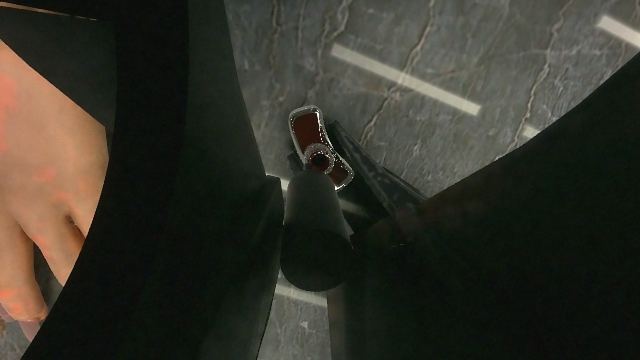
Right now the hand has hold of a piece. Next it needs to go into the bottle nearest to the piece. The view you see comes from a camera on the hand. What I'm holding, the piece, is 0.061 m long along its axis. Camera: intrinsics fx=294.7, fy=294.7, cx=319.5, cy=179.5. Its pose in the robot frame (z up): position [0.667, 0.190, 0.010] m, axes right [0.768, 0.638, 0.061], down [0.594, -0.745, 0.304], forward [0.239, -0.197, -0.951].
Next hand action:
Tilt the piece's rear end 3 degrees toward the top of the picture, pivoting on its leading end. Move the piece 4.6 mm right. Then slide it straight in.

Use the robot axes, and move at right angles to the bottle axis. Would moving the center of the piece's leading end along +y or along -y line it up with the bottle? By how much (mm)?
+y, 3.3 mm

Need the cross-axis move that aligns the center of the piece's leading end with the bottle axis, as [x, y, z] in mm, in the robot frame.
[3.3, 3.3, 0.0]

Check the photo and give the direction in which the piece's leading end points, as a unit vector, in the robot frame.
[-0.04, 0.04, -1.00]

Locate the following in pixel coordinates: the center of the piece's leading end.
(308, 166)

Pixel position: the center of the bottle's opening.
(319, 163)

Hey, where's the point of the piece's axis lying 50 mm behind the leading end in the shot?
(314, 233)

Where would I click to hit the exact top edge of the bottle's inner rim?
(319, 154)

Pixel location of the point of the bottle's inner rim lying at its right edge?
(329, 163)

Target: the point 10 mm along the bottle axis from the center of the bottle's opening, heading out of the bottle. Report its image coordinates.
(321, 169)

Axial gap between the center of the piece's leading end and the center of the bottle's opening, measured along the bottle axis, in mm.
Hard to tell when looking along the axis: roughly 0 to 6 mm. A side view would settle it.

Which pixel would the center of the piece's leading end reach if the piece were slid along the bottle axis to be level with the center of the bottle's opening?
(308, 164)

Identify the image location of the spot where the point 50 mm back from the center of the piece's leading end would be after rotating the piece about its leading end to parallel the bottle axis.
(313, 222)
